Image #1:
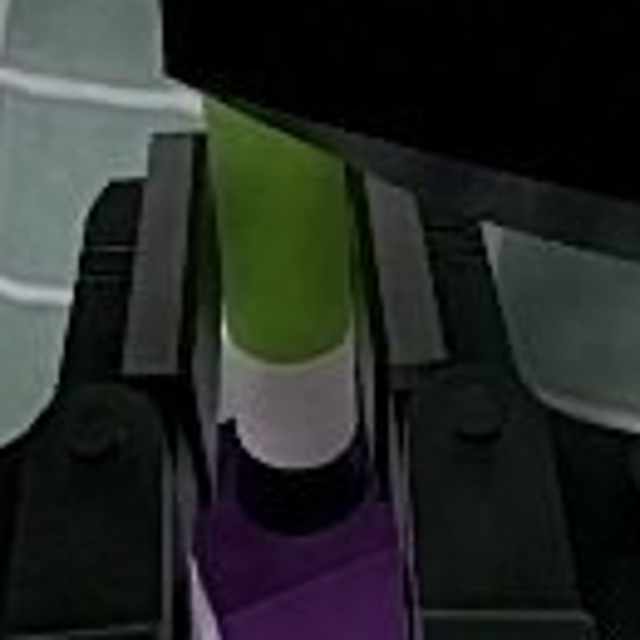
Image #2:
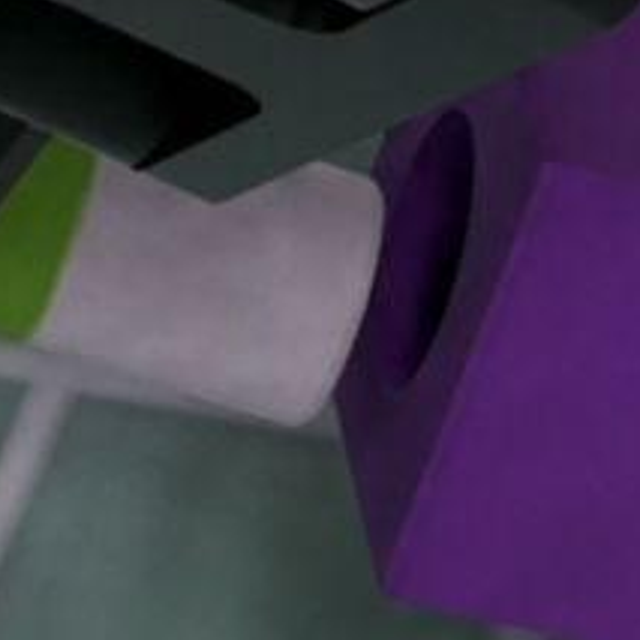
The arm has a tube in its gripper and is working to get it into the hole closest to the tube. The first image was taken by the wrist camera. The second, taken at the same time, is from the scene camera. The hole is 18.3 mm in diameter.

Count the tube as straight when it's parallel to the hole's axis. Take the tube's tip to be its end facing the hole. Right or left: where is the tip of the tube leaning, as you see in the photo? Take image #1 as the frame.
left
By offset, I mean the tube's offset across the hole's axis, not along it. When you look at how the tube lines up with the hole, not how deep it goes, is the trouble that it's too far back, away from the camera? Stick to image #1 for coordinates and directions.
Yes
